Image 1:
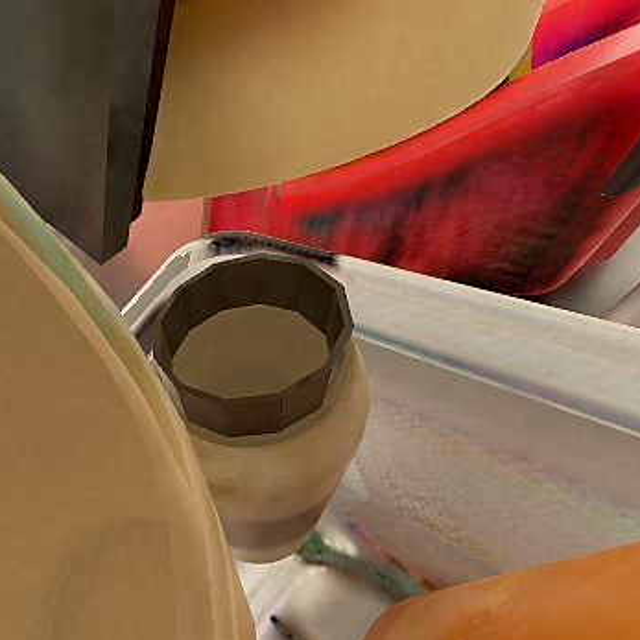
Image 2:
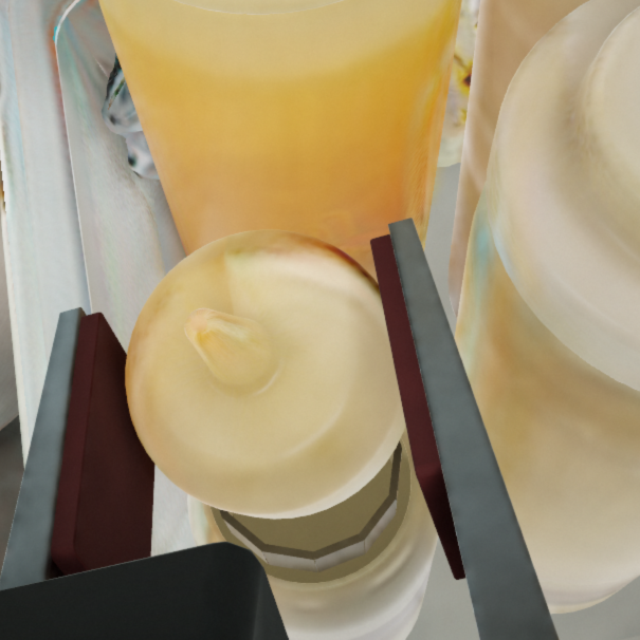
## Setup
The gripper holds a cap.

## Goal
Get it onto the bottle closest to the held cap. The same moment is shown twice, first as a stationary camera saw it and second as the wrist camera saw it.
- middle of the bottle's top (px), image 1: [243, 322]
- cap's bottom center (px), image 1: [260, 114]
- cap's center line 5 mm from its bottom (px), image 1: [260, 53]
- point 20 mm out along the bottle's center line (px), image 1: [239, 230]
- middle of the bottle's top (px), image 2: [303, 458]
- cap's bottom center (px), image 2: [279, 380]
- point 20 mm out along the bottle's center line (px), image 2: [294, 426]
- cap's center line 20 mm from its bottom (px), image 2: [245, 356]
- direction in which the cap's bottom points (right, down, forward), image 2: [0.26, 0.30, 0.92]
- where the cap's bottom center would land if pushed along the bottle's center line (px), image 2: [296, 442]
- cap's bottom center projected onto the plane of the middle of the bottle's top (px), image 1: [259, 326]

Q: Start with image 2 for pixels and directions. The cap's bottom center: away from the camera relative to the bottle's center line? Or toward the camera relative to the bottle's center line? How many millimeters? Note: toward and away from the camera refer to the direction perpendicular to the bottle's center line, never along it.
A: 3 mm away

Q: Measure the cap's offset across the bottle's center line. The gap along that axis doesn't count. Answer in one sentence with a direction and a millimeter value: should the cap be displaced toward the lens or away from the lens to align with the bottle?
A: It should be displaced 3 mm toward the lens.

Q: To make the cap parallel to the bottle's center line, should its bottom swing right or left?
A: left

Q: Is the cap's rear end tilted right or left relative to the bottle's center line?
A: left

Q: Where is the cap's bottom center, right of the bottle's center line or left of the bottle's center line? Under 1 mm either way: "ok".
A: ok

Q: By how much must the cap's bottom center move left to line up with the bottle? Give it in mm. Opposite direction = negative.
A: 0

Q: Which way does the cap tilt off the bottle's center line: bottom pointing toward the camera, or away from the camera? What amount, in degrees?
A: 7° away

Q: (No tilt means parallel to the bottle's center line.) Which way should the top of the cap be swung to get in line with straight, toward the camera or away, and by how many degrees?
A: Away from the camera, 7°
